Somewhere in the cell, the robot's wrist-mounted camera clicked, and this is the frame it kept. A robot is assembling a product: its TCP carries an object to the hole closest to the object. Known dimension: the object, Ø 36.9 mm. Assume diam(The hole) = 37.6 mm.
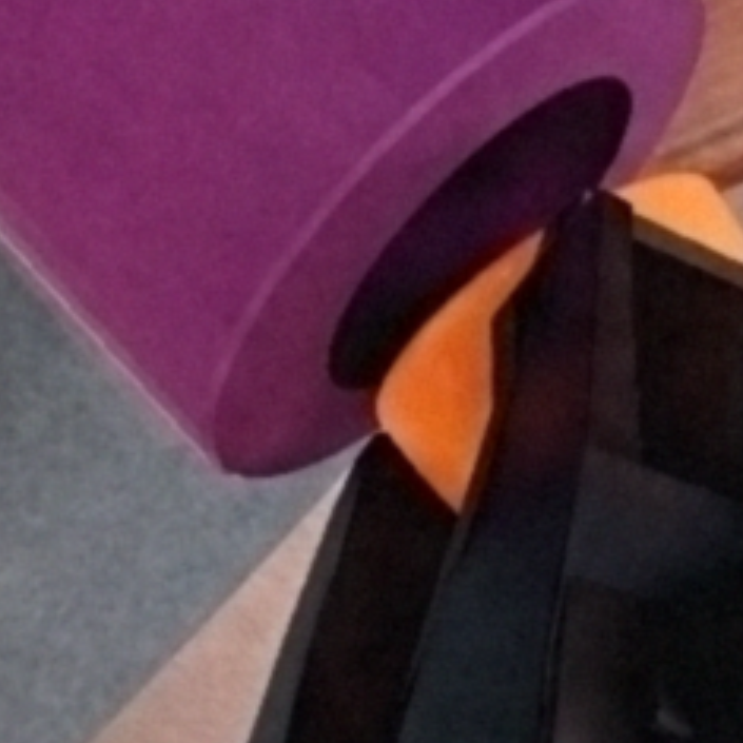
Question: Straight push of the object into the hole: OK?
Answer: Not yet. Swing the object's tail end 10.3° up in the image and 4.9° away from the camera, pivoting on its leading end. Move the object 2.5 mm toward the camera. Then slide it straight in.
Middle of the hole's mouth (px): (492, 237)
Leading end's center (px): (544, 291)
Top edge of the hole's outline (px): (631, 93)
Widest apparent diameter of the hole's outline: 417 px
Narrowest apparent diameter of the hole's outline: 125 px
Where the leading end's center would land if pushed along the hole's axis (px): (495, 246)
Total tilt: 11.5°
